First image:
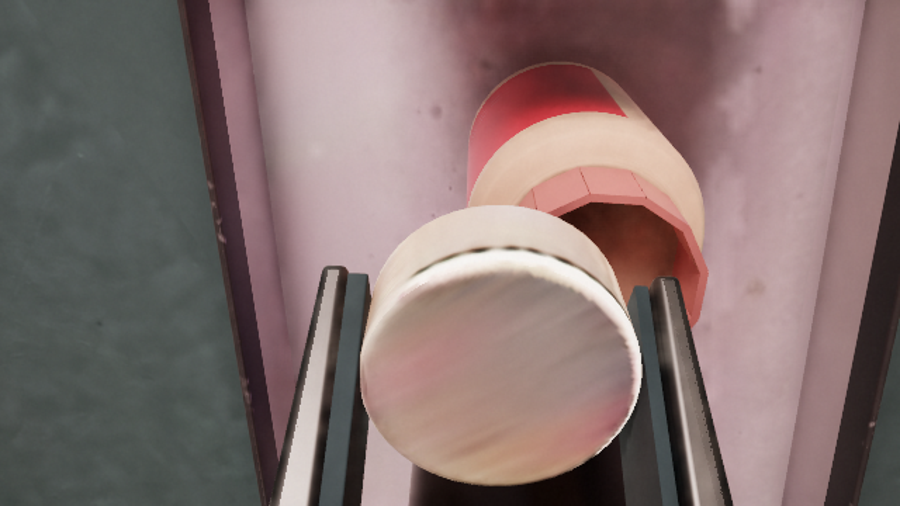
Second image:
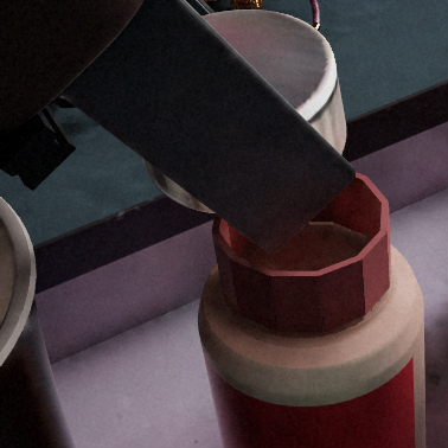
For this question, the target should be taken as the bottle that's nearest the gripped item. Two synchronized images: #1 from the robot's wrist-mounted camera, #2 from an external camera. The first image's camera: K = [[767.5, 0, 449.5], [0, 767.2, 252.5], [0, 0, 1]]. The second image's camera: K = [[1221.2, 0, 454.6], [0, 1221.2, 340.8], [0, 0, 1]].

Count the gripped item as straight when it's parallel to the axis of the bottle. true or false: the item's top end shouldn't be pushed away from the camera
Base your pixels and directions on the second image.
false
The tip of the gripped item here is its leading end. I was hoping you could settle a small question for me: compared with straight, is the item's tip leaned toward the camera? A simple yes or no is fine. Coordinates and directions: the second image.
No
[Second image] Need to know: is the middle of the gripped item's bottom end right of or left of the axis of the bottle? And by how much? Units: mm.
left, 8.9 mm
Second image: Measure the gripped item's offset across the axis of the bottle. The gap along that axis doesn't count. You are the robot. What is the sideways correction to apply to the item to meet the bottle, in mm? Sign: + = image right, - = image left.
+8.9 mm
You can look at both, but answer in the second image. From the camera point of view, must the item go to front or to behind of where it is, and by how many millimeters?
To front, 16.5 mm
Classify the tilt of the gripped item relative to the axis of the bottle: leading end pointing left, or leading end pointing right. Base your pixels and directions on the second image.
right
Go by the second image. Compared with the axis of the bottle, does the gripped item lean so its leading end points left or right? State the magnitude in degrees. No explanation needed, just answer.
right, 5 degrees
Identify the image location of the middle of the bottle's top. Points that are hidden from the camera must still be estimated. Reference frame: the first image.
(604, 290)
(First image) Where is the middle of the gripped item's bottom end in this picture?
(495, 314)
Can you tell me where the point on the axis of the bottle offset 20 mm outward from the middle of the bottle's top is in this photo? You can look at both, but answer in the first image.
(625, 350)
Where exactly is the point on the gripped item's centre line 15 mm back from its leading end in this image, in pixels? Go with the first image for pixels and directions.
(498, 369)
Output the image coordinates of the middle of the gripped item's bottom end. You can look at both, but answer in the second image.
(246, 146)
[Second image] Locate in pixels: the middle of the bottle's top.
(301, 216)
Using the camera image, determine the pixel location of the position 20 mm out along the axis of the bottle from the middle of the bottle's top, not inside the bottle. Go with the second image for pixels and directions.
(292, 134)
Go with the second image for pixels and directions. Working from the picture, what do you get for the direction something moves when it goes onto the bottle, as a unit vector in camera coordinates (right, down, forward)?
[-0.01, 0.69, 0.72]
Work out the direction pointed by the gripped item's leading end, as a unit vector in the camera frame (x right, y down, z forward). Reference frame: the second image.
[0.06, 0.64, 0.77]
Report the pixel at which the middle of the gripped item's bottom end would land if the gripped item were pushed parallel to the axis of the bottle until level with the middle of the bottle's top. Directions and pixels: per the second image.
(250, 169)
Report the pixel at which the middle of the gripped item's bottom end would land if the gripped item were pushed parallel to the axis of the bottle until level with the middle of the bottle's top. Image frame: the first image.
(494, 297)
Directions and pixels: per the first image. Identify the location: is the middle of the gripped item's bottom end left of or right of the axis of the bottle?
left
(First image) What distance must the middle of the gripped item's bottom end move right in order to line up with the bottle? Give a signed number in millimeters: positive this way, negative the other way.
18.6
